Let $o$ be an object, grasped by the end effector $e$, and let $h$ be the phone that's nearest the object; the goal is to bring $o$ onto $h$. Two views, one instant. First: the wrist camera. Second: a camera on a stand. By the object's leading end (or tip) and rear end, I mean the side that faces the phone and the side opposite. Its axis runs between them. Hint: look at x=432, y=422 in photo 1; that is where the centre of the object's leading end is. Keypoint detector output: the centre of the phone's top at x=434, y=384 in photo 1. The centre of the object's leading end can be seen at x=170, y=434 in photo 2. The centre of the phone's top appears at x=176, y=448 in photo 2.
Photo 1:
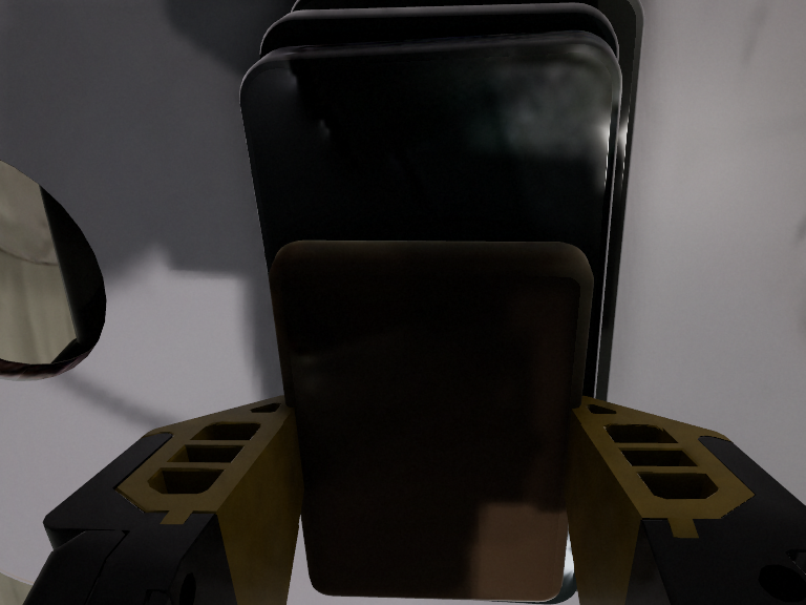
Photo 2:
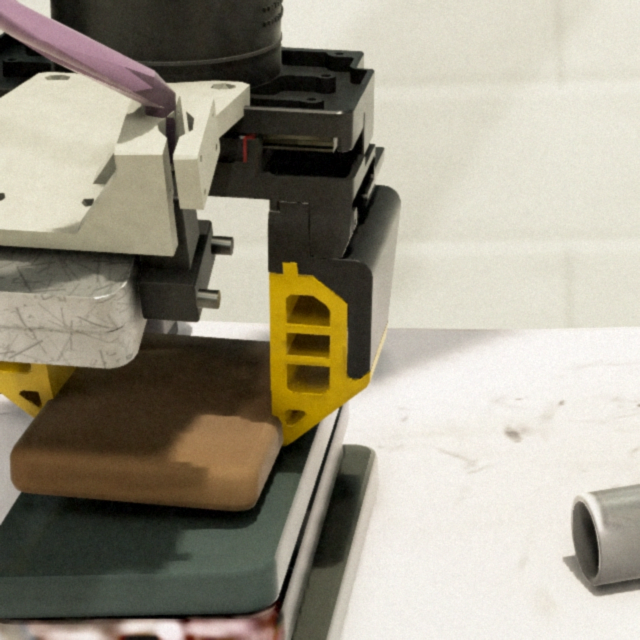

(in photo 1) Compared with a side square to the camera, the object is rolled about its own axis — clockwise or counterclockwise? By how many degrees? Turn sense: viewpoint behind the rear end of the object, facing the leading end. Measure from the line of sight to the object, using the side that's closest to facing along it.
2° counterclockwise

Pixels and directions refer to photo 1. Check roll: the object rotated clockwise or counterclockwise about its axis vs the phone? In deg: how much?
1° clockwise

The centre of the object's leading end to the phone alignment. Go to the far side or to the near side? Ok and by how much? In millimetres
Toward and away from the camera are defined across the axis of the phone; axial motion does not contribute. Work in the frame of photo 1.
6.1 mm to the near side

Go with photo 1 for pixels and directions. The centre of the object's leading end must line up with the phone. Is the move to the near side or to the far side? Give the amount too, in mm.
6.1 mm to the near side

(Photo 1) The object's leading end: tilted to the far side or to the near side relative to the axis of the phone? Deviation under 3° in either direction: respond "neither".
neither

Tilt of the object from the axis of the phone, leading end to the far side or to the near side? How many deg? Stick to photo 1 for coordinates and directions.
1° to the far side

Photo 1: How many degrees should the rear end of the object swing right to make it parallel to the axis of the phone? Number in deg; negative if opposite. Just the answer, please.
-5

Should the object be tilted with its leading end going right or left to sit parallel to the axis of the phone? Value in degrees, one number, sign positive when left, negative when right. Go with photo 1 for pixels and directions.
-5
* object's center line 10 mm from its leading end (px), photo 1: x=432, y=451
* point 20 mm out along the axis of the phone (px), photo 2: x=169, y=379
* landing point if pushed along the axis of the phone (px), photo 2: x=172, y=457
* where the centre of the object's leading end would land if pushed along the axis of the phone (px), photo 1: x=435, y=405

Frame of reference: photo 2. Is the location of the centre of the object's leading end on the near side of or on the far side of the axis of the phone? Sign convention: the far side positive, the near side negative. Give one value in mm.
-6.0

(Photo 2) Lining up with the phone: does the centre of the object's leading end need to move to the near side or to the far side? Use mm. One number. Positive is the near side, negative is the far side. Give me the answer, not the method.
-6.0

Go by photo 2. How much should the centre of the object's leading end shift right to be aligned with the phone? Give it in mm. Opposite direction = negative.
1.4

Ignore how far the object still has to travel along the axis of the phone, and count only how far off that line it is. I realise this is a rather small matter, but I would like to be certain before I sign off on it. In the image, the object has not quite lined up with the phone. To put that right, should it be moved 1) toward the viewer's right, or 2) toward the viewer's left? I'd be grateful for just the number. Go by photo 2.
1
